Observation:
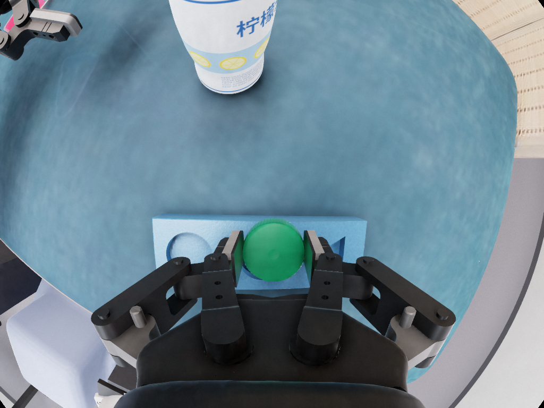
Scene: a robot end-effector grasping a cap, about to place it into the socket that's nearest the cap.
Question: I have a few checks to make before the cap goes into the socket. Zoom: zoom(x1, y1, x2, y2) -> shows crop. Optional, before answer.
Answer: zoom(190, 170, 330, 310)
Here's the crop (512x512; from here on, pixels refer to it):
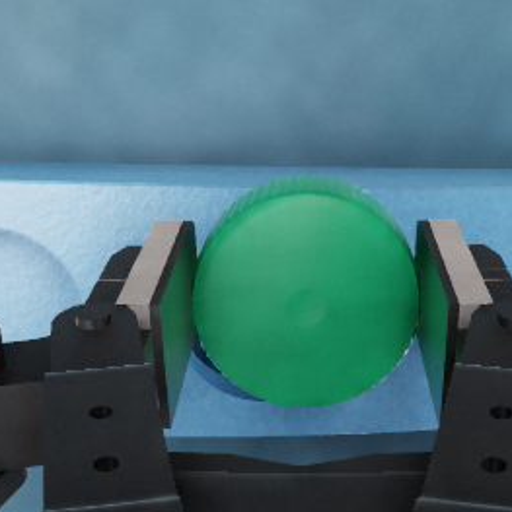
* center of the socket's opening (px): (266, 320)
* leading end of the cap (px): (306, 280)
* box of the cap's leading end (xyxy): [199, 174, 413, 378]
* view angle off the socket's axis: 19.8°
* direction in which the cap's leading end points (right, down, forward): [0.01, -0.09, 1.00]
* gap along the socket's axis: 32.5 mm
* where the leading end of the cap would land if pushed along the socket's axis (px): (288, 240)
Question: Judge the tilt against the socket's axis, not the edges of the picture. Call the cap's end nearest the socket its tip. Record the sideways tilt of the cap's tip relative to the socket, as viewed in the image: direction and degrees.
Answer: Right, 6.9°
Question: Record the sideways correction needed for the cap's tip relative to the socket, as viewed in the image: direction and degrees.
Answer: Left, 6.9°
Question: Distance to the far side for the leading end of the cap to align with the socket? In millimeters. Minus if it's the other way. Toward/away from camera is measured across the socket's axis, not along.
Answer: 17.0
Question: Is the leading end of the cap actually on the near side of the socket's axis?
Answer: yes
